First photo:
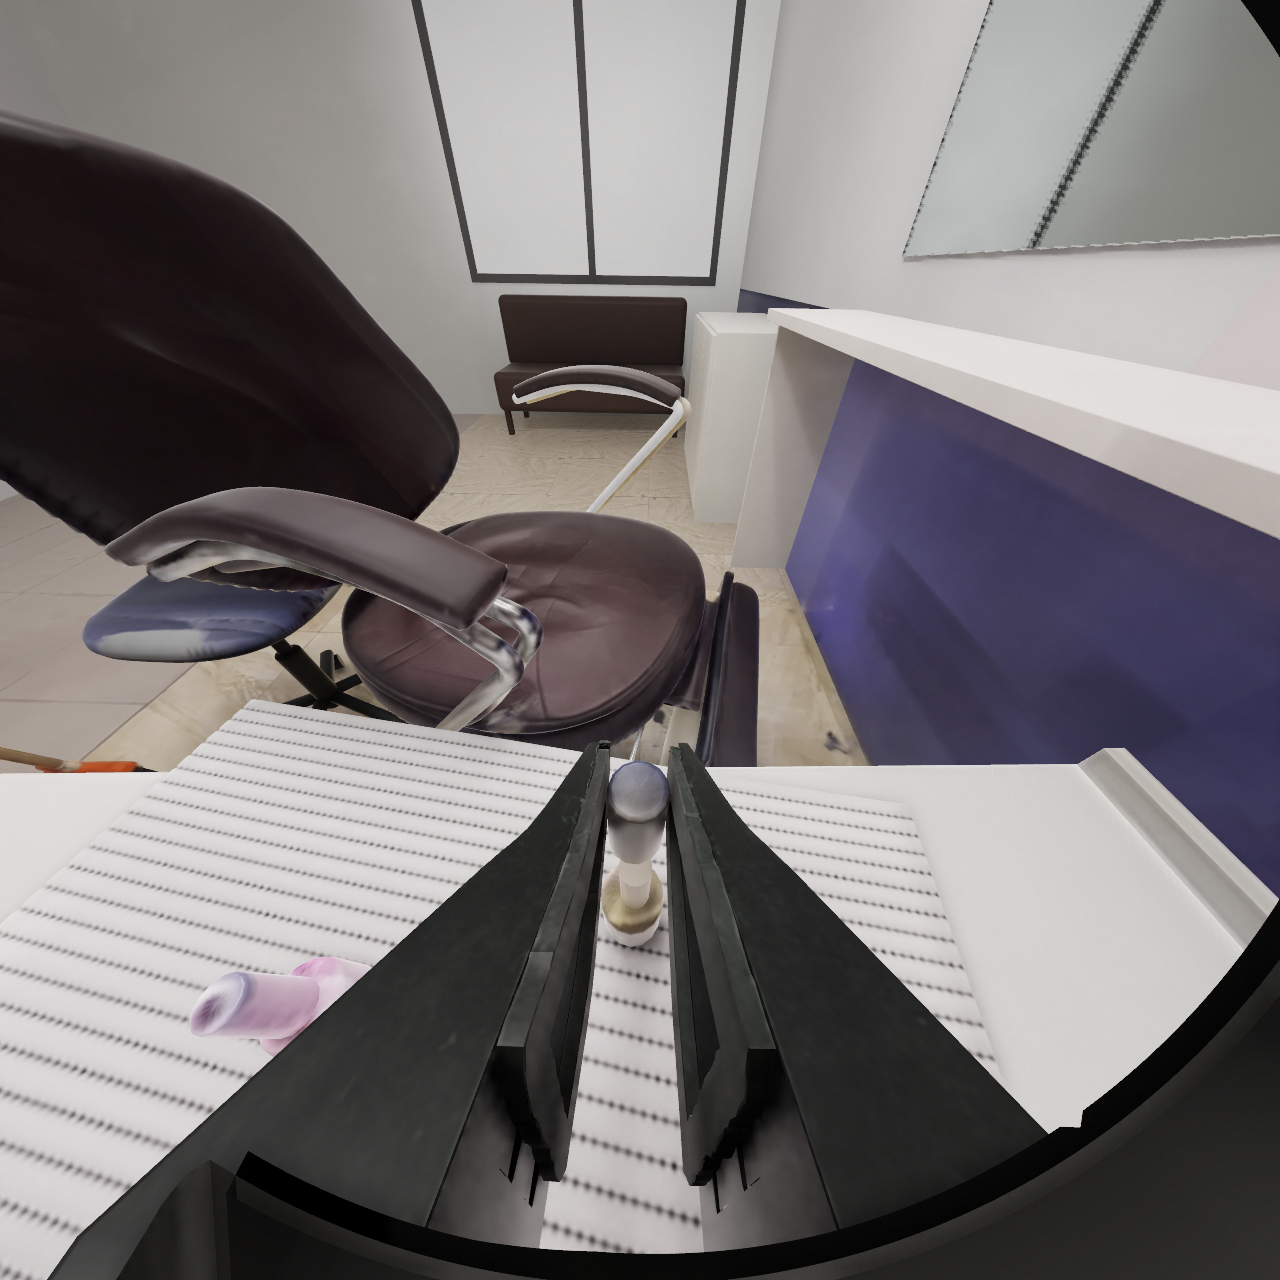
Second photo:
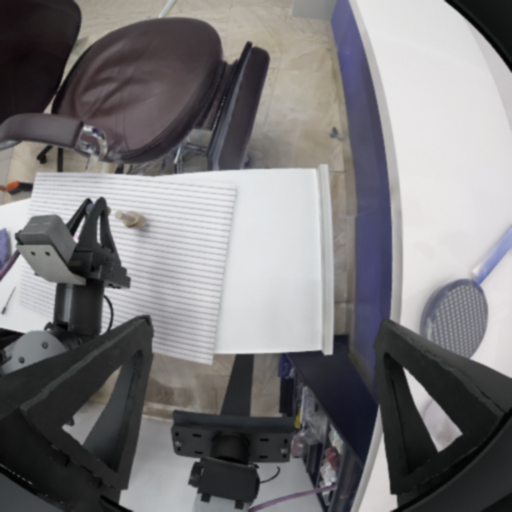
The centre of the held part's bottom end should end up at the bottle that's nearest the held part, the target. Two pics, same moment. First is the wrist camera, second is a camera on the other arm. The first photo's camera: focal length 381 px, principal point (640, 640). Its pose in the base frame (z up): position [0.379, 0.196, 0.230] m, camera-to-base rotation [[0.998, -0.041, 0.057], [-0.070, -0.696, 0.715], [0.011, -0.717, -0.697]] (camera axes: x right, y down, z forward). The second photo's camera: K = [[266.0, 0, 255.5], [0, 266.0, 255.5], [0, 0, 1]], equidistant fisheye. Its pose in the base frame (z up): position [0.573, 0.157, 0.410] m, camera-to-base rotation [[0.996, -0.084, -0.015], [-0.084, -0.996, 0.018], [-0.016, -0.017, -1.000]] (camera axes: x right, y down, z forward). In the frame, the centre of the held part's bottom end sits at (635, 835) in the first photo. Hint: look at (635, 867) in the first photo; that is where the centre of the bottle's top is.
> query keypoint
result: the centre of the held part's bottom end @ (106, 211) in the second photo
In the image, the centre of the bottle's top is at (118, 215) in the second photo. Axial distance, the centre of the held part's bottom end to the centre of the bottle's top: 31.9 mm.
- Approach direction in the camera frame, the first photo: [-0.01, 0.72, 0.70]
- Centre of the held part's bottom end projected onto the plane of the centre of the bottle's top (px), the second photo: (118, 215)
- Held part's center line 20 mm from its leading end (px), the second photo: (98, 210)
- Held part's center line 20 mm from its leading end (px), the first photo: (636, 814)
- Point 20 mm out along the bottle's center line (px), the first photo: (635, 847)
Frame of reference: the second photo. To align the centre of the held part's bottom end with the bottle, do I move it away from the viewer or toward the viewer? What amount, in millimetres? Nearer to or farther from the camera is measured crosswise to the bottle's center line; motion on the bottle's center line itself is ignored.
0.0 mm
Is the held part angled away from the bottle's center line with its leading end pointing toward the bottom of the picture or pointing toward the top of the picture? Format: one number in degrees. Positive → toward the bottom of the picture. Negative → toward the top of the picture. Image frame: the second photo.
-5
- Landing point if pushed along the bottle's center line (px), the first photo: (635, 867)
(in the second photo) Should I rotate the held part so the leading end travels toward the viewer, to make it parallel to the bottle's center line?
Yes
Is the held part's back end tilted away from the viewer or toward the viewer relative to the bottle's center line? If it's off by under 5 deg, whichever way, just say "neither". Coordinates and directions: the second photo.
neither
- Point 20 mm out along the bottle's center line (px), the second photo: (110, 212)
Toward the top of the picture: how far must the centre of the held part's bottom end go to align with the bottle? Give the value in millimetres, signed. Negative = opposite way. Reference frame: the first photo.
0.3
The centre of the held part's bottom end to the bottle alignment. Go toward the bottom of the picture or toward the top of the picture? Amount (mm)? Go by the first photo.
0.3 mm up
